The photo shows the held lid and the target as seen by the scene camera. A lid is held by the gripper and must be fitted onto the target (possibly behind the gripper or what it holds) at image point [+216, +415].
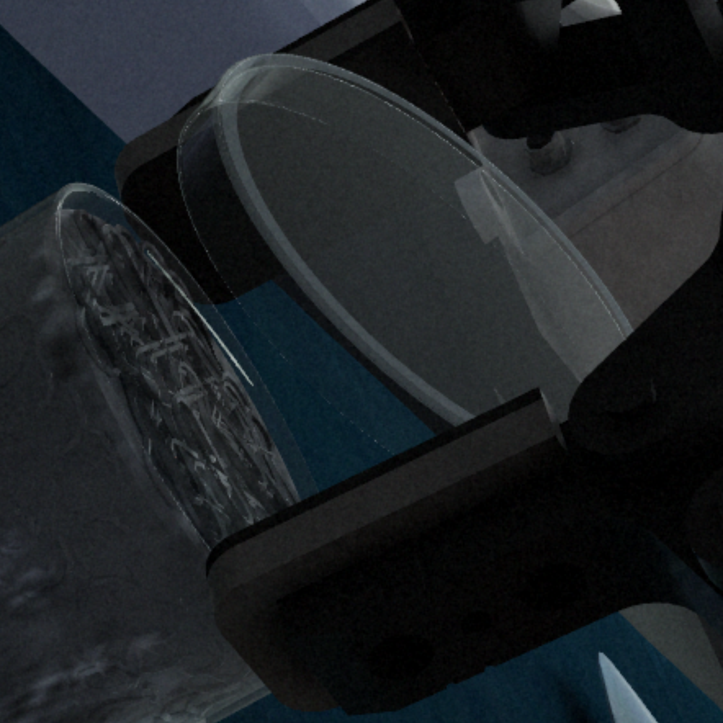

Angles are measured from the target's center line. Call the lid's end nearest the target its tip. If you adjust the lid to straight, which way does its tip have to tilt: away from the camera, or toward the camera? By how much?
Toward the camera, 15 degrees
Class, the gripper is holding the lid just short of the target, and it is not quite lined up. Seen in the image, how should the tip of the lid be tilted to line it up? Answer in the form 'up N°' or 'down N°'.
up 16°
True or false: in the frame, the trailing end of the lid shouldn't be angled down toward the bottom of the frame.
False
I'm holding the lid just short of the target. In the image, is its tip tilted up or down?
Down
